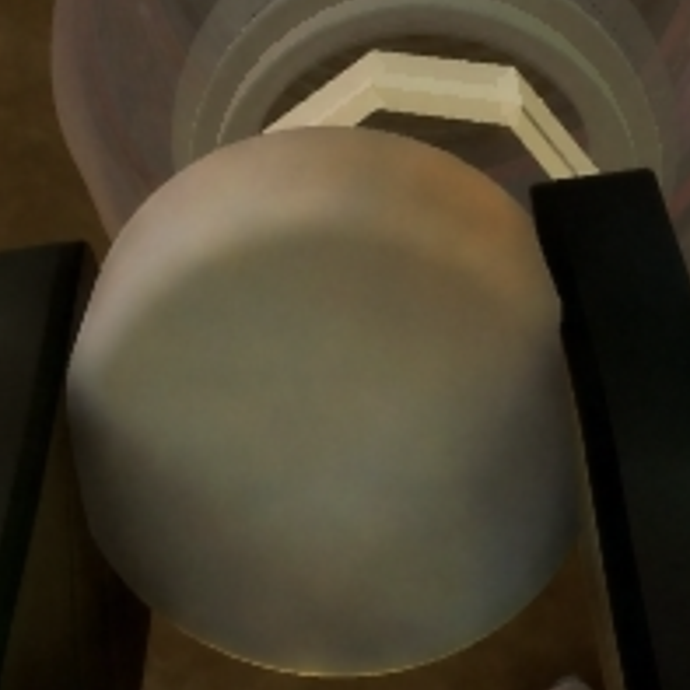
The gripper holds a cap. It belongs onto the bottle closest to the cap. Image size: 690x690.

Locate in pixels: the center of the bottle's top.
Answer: (422, 262)
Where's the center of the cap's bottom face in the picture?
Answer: (331, 359)
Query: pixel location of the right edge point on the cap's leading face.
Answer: (584, 372)
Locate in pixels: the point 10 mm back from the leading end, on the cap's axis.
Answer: (327, 446)
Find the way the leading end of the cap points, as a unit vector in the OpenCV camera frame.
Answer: [0.10, -0.24, 0.96]
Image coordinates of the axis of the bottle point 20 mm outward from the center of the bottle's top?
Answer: (426, 431)
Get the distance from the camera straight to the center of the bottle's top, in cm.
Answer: 10.2 cm
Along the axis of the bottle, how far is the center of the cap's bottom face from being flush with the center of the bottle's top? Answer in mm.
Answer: 7 mm
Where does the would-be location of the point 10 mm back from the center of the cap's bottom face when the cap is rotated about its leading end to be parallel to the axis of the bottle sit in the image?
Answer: (323, 451)
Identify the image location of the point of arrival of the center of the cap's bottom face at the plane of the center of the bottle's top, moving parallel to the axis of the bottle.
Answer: (336, 303)
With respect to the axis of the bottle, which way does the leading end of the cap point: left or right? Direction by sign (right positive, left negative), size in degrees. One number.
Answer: -1
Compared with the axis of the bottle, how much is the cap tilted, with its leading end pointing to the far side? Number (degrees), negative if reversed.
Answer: +2
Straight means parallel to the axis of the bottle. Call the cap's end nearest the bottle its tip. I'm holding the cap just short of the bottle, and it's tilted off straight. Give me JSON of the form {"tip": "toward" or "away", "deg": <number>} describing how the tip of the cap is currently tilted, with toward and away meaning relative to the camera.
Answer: {"tip": "away", "deg": 2}
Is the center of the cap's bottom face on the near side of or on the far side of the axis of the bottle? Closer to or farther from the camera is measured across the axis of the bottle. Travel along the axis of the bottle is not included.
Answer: Far side
